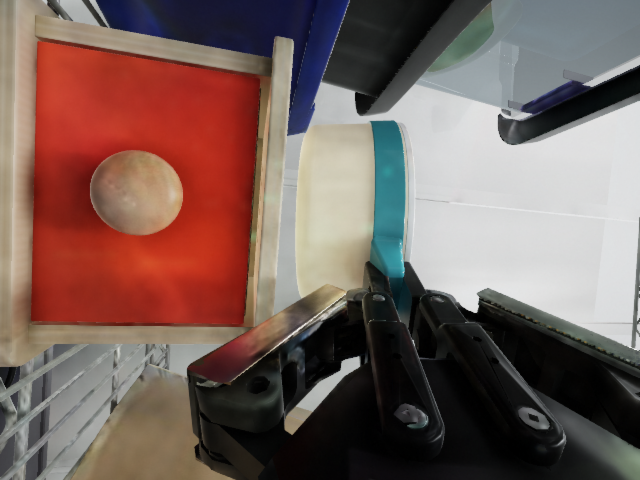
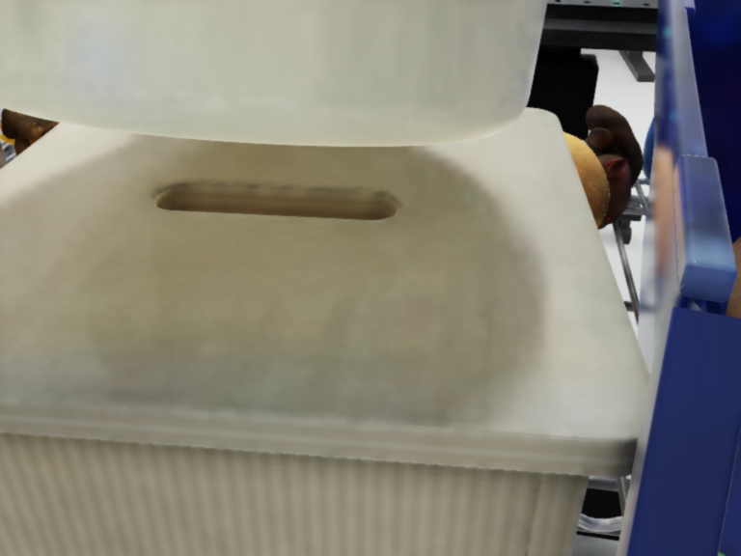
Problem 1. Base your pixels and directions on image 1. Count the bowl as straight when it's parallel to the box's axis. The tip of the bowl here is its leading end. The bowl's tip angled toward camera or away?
away
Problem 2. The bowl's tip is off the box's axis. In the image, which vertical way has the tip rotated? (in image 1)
Down
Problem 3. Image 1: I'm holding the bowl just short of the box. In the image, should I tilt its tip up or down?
Up
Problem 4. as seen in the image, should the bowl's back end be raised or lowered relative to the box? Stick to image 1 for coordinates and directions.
it should be lowered.
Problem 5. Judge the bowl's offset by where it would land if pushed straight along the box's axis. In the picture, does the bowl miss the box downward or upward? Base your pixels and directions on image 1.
It misses downward in the picture.
